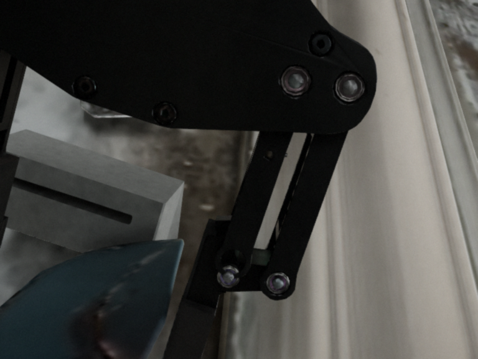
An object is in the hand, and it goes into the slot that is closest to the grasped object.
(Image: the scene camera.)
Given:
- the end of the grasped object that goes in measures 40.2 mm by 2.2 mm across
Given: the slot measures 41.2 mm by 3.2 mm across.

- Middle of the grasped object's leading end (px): (126, 246)
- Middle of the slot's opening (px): (67, 199)
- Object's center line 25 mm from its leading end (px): (103, 274)
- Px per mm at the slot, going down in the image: 3.2
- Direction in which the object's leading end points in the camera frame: [0.10, -0.21, 0.97]
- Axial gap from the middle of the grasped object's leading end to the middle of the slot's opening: 1 mm
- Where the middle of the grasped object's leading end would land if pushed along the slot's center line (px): (127, 244)
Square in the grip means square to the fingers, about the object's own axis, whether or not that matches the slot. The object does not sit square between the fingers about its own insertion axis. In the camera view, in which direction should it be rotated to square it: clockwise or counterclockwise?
Clockwise
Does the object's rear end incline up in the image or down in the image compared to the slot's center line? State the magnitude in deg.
1° down
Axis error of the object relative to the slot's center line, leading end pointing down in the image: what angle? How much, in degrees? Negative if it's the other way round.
-1
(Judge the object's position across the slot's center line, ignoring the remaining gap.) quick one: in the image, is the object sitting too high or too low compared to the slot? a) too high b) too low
b
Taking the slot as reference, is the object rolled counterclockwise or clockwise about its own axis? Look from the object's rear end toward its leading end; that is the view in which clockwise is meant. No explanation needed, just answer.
Counterclockwise
